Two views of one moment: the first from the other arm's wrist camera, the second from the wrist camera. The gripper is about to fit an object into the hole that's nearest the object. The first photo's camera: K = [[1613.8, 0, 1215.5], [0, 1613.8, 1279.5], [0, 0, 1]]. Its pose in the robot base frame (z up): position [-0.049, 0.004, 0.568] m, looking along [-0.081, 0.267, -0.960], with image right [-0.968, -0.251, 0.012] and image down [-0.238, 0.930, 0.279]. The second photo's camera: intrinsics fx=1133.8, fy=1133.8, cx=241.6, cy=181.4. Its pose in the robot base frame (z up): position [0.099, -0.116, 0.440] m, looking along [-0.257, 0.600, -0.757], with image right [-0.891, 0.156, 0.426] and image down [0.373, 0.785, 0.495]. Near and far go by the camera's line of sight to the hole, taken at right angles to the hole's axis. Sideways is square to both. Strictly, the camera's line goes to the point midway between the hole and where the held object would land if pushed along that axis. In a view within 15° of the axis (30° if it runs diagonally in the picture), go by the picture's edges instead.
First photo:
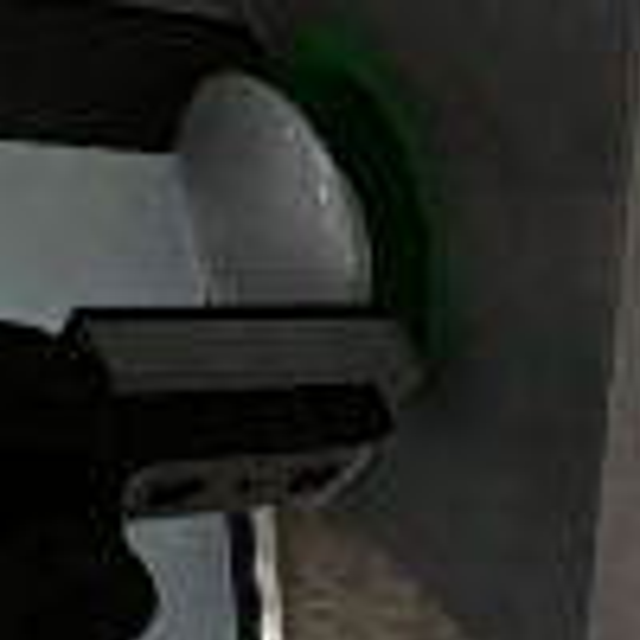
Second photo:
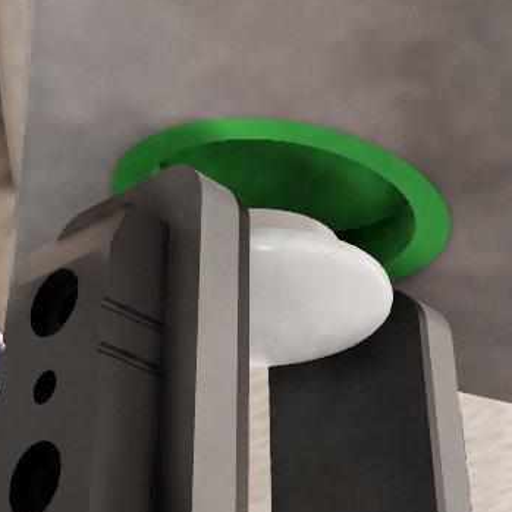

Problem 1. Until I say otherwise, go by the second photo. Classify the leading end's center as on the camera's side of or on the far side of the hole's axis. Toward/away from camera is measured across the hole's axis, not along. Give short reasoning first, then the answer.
The second photo: leading end at (254, 253), hole at (278, 215)
The first photo: leading end at (316, 234), hole at (360, 225)
Let g be the gap along the axis, d the offset away from the second photo's camera, and s the offset to the right in the second photo
s ≈ -1.9 mm
In the second photo it looks 4.6 mm out along the axis: 0.87 g + 0.49 d = 4.6
In the first photo it looks 1.1 mm across the axis (down is positive): 0.96 d + 0.26 s = 1.1
Solving: g = 4.4 mm, d = 1.7 mm
So: far side
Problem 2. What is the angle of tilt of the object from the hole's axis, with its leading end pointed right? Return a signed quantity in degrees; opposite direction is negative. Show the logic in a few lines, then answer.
Leading end at (254, 253)
10 mm back along its center line: (256, 335)
If it were straight, that would be at (241, 335)
The difference has a component of 14.6 px right
At about 9.33 px/mm, that's 14.6 / 9.33 = 1.6 mm
Its tail end leans asin(1.6 / 10) = 9° that way, so its leading end points left
So: -9
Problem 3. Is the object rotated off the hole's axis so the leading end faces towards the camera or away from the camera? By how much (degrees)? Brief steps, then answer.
Leading end at (254, 253)
10 mm back along its center line: (256, 335)
If it were straight, that would be at (241, 335)
The difference has a component of 1.7 px towards the camera
At about 3.67 px/mm, that's 1.7 / 3.67 = 0.5 mm
Its tail end leans asin(0.5 / 10) = 3° that way, so its leading end points away from the camera
So: away, 3°
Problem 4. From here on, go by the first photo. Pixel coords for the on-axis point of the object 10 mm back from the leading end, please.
(235, 229)
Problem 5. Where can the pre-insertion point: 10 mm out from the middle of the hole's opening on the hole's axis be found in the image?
(274, 221)
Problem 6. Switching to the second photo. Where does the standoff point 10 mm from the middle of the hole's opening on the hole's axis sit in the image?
(265, 295)
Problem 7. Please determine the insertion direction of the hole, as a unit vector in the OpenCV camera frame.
[0.15, -0.85, 0.51]
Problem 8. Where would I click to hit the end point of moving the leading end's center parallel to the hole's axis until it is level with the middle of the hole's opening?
(260, 219)
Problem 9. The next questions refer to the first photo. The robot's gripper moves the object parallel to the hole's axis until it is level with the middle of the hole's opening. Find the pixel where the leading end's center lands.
(353, 235)
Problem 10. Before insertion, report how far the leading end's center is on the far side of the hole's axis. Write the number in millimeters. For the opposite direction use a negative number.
2.3
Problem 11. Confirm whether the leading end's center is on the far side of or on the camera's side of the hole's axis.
far side
